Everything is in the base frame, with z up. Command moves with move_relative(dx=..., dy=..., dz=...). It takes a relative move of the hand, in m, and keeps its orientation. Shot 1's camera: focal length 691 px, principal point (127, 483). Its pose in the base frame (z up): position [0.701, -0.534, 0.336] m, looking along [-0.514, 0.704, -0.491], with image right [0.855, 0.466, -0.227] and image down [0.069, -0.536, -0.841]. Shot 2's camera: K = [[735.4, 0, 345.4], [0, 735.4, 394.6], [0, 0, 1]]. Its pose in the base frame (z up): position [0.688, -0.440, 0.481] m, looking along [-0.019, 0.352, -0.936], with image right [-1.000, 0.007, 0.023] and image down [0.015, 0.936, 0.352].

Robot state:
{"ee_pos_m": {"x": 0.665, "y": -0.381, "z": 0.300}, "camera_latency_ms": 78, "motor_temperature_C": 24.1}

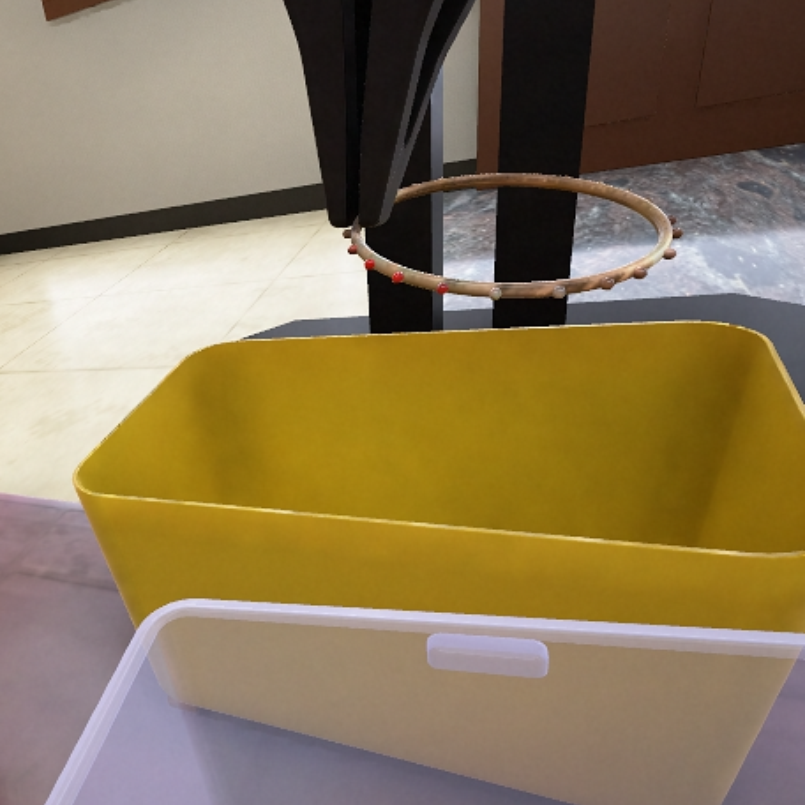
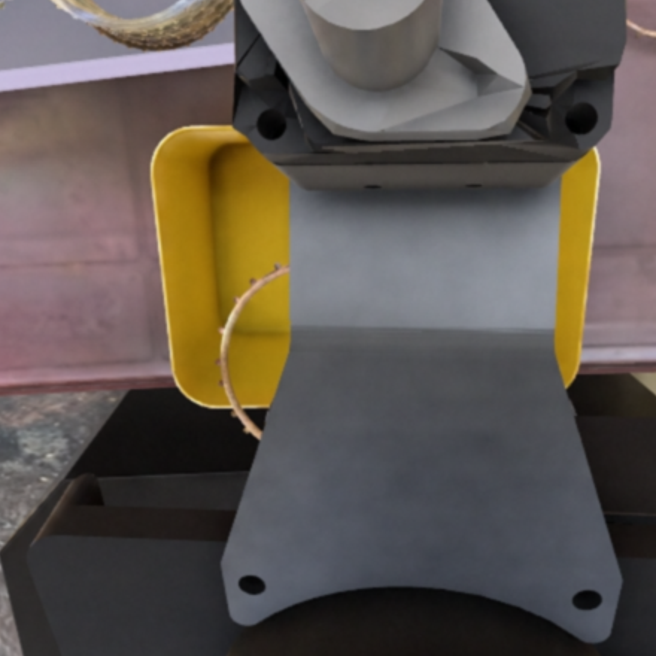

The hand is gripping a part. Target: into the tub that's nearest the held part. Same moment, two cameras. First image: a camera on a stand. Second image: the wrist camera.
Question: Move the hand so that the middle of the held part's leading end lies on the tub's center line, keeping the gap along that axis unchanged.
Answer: move_relative(dx=-0.016, dy=-0.018, dz=0.000)
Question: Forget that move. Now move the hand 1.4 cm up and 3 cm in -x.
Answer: move_relative(dx=-0.030, dy=0.000, dz=0.014)
